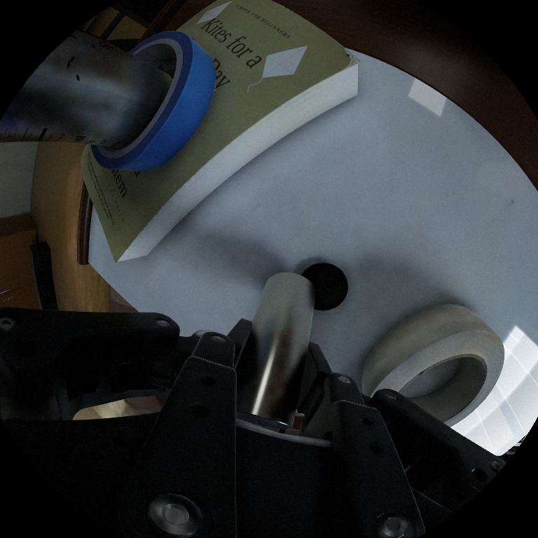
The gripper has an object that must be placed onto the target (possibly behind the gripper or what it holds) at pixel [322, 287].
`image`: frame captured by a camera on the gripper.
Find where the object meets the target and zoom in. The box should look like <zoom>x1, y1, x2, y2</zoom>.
<zoom>150, 210, 390, 450</zoom>
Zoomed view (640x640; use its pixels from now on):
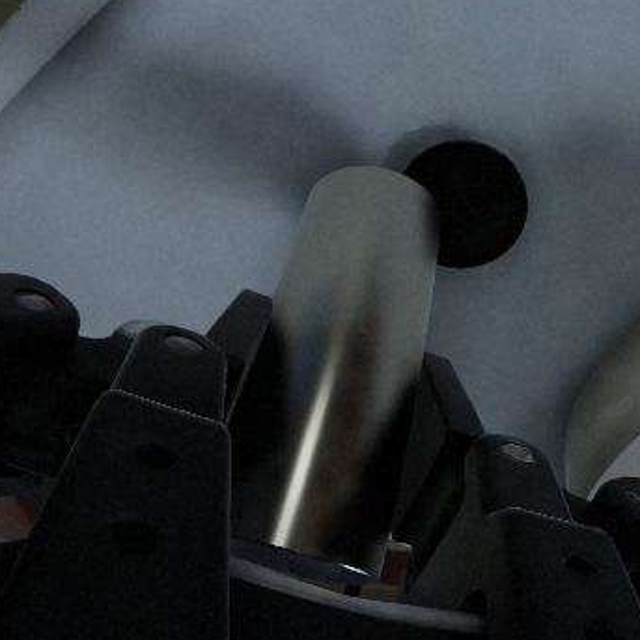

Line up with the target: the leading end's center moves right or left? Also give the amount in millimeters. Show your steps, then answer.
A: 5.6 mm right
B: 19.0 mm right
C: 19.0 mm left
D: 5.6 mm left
Leading end at (373, 217), target at (460, 207)
Gap along the axis ≈ 8.8 mm
Pushed straight on, it lands at (380, 204)
Its miss has a component of 77.8 px left
Scale that way ≈ 4.09 px/mm
Offset = 77.8 / 4.09 = 19.0 mm
So: B

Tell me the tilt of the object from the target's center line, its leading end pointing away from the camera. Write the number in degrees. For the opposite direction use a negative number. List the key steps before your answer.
If it were straight, the object would be seen about 24° from end-on
It's seen about 48° from end-on
Its rear end leans 48 - 24 = 24° away from the camera, so its leading end points toward the camera
So: -24

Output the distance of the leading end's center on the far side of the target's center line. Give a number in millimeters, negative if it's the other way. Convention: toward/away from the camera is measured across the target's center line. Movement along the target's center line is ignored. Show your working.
Leading end at (373, 217), target at (460, 207)
Gap along the axis ≈ 8.8 mm
Pushed straight on, it lands at (380, 204)
Its miss has a component of 20.0 px away from the camera
Scale that way ≈ 3.85 px/mm
Offset = 20.0 / 3.85 = 5.2 mm
So: 5.2

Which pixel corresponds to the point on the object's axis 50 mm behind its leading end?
(322, 416)

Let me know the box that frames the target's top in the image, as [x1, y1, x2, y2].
[393, 141, 527, 268]
